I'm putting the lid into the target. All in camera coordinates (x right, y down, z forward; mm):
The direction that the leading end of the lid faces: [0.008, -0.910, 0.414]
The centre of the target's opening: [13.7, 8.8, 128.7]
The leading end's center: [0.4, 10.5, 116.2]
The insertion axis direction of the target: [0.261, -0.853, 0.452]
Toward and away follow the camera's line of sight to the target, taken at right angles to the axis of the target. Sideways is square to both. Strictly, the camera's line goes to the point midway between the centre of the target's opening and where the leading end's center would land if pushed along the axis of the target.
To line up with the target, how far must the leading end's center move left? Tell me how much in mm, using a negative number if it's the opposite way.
-11.5

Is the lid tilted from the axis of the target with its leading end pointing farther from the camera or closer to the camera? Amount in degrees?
closer, 3°

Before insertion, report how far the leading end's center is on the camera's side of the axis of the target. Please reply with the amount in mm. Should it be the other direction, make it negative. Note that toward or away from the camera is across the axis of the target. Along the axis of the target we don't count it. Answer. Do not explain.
9.7

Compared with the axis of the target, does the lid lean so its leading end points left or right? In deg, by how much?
left, 15°
